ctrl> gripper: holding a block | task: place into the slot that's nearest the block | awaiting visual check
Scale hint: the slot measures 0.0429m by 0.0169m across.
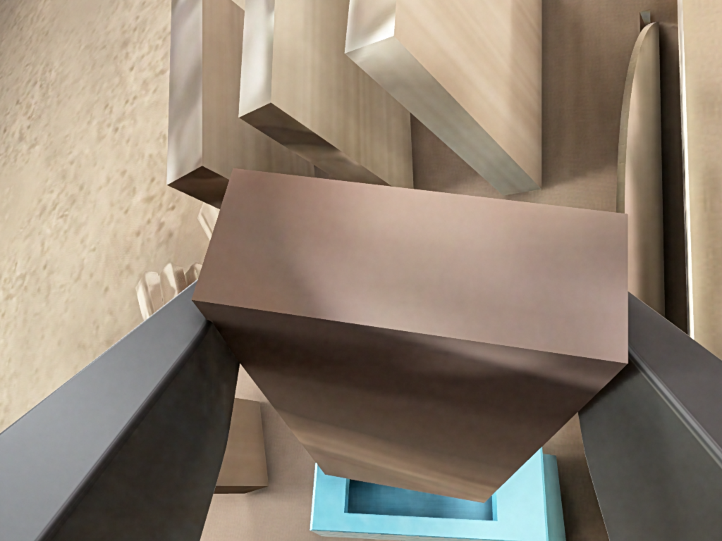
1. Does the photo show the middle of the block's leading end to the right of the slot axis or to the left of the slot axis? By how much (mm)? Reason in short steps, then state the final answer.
Leading end at (407, 457), slot at (420, 485)
Gap along the axis ≈ 16.3 mm
Pushed straight in, it lands at (407, 467)
Its miss has a component of 12.1 px left
Scale that way ≈ 3.48 px/mm
Offset = 12.1 / 3.48 = 3.5 mm
So: 3.5 mm left
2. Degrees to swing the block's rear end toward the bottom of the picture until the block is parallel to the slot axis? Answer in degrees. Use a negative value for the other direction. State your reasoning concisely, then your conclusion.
Leading end at (407, 457)
50 mm back along its center line: (408, 414)
If it were straight, that would be at (407, 414)
The difference has a component of 0.1 px toward the top of the picture
At about 5.07 px/mm, that's 0.1 / 5.07 = 0.0 mm
Its rear end leans asin(0.0 / 50) = 0° that way
So: 0
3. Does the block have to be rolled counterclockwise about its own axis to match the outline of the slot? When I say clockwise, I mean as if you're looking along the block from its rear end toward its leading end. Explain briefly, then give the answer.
Across its leading end, its midline runs from (330, 444) to (486, 471)
Matched to the slot, that would run from (329, 454) to (487, 461)
So it's rolled about 7° clockwise
So: Yes
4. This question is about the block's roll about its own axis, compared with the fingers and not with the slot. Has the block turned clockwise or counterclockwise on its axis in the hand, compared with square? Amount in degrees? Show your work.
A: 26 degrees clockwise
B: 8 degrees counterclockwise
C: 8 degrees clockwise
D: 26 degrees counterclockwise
Across its leading end, its midline runs from (330, 444) to (486, 471)
Square in the fingers, that would run from (329, 455) to (487, 459)
So it's rolled about 8° clockwise
So: C
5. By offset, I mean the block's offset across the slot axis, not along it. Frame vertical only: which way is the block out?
Toward the top
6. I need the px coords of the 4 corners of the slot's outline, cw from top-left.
(347, 452), (495, 458), (497, 521), (344, 512)
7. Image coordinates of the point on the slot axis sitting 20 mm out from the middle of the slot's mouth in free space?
(421, 475)
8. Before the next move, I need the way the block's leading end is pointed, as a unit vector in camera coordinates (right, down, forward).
[0.06, 0.44, 0.90]
